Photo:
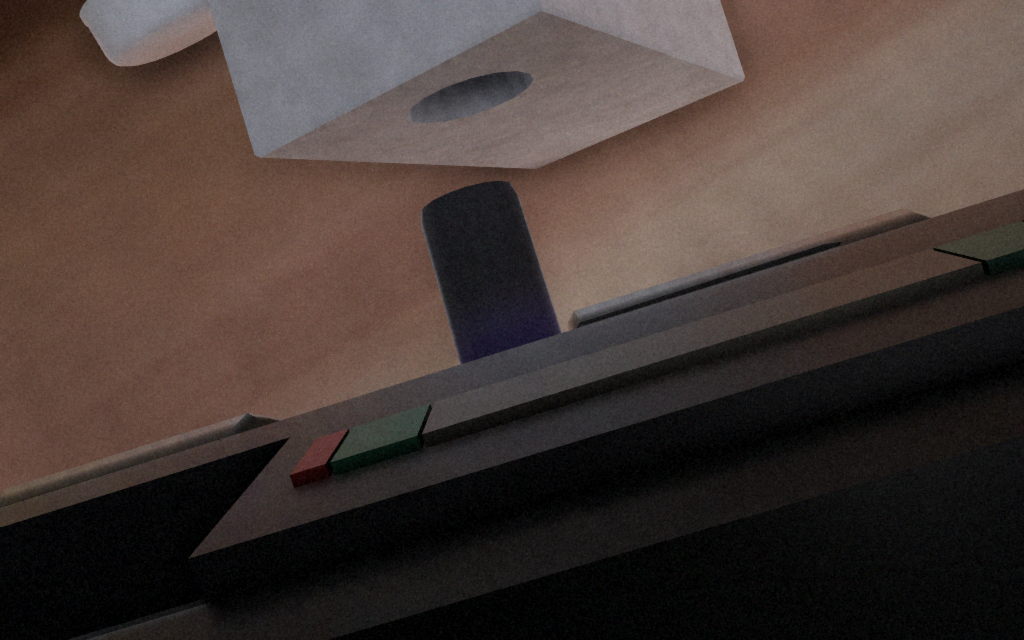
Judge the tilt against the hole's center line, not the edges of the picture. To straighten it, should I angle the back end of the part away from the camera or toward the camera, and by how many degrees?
Away from the camera, 4.8 degrees

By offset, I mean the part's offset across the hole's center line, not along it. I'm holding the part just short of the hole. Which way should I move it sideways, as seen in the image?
Right.
